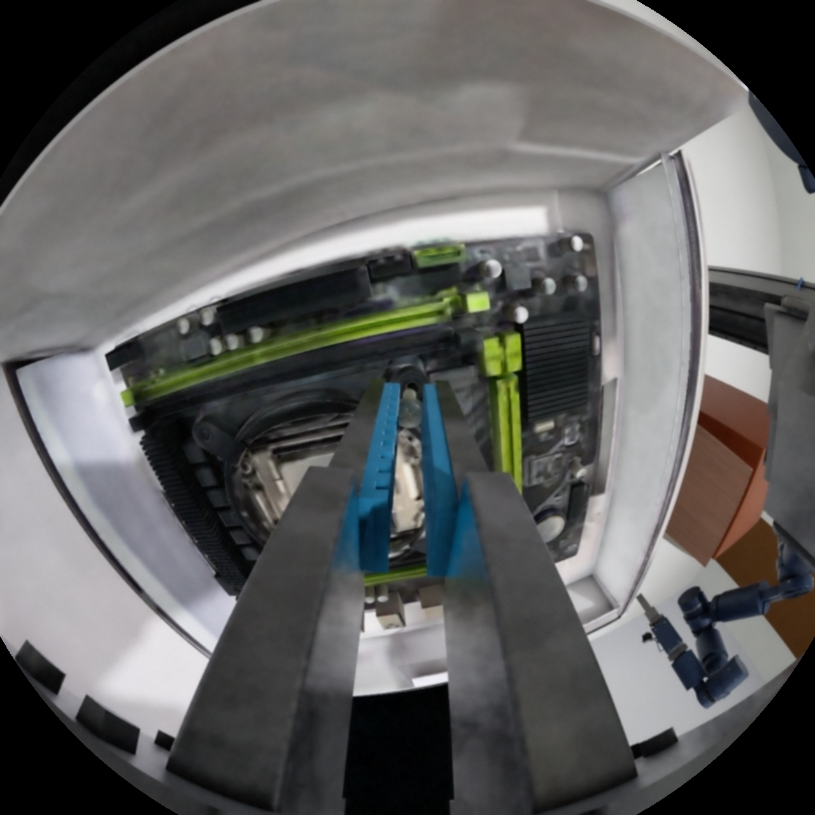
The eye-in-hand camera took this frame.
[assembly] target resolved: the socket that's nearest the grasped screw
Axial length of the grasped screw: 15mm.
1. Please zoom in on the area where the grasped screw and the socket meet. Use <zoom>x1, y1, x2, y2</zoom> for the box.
<zoom>360, 350, 460, 450</zoom>
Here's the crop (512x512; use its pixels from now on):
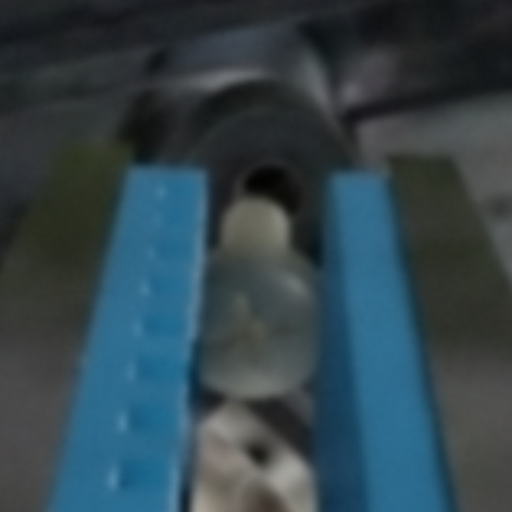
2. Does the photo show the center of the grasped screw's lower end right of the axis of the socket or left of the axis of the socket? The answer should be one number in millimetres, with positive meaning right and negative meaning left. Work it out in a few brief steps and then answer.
Leading end at (255, 226), socket at (270, 195)
Gap along the axis ≈ 5.8 mm
Pushed straight in, it lands at (245, 195)
Its miss has a component of 24.3 px left
Scale that way ≈ 15.67 px/mm
Offset = 24.3 / 15.67 = 1.6 mm
=> -1.6
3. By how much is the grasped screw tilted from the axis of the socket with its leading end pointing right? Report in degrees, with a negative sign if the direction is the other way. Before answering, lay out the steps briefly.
Leading end at (255, 226)
10 mm back along its center line: (253, 294)
If it were straight, that would be at (275, 287)
The difference has a component of 22.9 px left
At about 18.22 px/mm, that's 22.9 / 18.22 = 1.3 mm
Its rear end leans asin(1.3 / 10) = 7° that way, so its leading end points right
=> 7
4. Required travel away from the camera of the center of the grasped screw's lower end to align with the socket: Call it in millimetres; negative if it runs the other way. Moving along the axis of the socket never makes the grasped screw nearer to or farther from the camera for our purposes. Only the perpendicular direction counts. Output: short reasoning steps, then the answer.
Leading end at (255, 226), socket at (270, 195)
Gap along the axis ≈ 5.8 mm
Pushed straight in, it lands at (245, 195)
Its miss has a component of 7.9 px closer to the camera
Scale that way ≈ 14.74 px/mm
Offset = 7.9 / 14.74 = 0.5 mm
=> 0.5
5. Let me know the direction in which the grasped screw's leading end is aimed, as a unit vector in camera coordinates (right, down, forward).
[0.02, -0.41, 0.91]
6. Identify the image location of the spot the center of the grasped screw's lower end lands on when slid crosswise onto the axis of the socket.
(282, 225)
